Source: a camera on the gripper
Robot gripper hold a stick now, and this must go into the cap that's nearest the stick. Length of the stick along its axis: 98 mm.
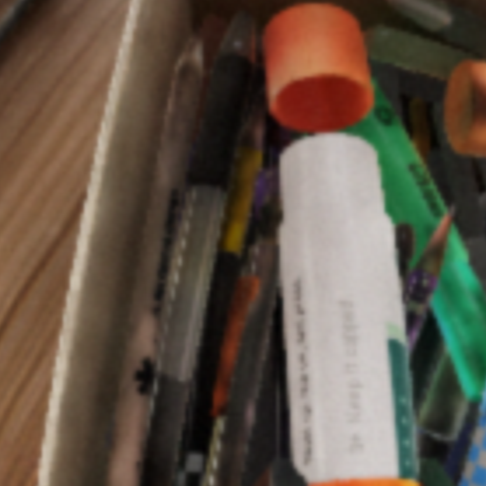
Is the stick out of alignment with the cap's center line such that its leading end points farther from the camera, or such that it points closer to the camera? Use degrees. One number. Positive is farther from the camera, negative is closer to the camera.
-1
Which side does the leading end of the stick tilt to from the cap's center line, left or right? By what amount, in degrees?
right, 1°
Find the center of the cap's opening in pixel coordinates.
(321, 104)
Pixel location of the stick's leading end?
(328, 160)
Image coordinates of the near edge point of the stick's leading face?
(324, 133)
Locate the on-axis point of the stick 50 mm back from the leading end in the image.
(347, 353)
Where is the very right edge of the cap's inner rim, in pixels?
(369, 99)
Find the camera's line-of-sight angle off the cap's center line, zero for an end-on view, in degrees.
52°
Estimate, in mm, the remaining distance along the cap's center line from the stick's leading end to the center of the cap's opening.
17.9 mm
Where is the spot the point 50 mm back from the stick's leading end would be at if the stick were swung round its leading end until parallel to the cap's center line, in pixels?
(349, 352)
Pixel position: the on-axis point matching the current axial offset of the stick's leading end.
(329, 161)
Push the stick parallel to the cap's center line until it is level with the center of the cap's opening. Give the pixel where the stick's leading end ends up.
(320, 103)
